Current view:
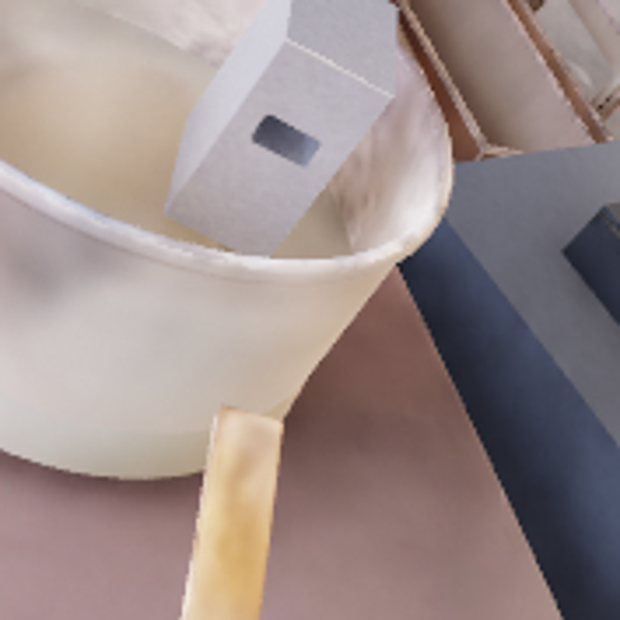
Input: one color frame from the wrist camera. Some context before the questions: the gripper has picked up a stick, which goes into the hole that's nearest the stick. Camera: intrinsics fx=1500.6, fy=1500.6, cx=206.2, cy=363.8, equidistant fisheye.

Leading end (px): (248, 421)
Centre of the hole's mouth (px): (285, 141)
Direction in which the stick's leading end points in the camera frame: [0.12, -0.67, 0.73]
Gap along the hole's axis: 74.9 mm
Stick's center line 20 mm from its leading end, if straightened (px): (234, 520)
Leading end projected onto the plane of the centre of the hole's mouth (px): (287, 141)
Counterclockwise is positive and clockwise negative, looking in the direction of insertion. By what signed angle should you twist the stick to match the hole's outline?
-12.3°
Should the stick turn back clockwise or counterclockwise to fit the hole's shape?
clockwise
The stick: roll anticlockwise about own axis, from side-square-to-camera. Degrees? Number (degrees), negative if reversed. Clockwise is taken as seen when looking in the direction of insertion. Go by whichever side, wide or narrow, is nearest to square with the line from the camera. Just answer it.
-11.7
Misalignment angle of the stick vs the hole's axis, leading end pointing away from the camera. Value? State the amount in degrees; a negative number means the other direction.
0.9
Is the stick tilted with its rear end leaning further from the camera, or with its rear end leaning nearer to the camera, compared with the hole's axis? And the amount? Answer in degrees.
Nearer, 0.9°
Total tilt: 0.9°
